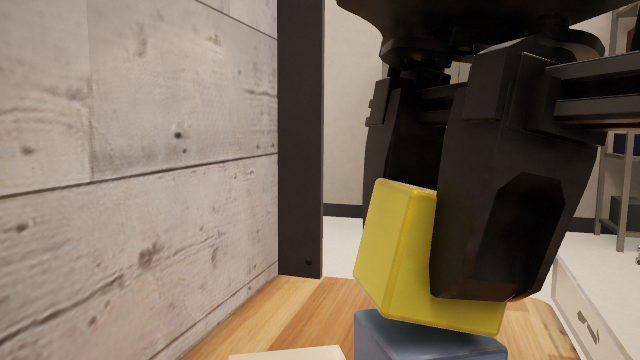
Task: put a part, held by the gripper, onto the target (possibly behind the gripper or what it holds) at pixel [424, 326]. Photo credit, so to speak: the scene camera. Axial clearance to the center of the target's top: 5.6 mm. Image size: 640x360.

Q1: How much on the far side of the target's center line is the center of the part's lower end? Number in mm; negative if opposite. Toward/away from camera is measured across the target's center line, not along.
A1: -1
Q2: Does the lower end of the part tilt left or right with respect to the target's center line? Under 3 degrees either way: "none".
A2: Left
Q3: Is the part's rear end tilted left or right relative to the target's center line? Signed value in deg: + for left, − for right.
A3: -12
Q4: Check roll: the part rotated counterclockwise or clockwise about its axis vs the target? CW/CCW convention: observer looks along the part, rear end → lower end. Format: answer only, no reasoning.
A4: Clockwise
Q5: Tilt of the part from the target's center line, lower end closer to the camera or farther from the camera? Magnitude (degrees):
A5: Closer, 6 degrees
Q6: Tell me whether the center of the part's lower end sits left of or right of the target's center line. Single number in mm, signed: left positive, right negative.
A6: 2
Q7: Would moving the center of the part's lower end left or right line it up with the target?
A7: Right
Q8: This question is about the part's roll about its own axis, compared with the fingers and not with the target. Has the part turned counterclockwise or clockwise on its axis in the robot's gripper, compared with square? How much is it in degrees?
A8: Clockwise, 8 degrees
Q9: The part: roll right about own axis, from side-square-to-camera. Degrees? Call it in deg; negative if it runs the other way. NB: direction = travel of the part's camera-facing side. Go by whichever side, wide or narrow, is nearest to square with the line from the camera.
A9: 26
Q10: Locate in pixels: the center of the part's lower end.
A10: (417, 305)
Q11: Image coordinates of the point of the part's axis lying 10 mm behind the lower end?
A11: (427, 268)
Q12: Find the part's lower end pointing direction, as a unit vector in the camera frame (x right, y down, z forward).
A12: [-0.24, 0.97, 0.06]
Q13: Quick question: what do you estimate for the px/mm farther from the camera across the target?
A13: 1.7
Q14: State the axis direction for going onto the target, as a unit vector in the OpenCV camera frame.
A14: [-0.01, 0.99, 0.12]
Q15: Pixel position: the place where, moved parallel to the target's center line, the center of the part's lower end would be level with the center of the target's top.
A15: (416, 326)
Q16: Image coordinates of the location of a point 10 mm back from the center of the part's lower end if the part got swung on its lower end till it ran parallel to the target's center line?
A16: (418, 267)
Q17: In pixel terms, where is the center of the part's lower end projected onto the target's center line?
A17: (425, 305)
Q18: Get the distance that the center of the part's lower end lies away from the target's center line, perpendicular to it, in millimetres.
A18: 2 mm
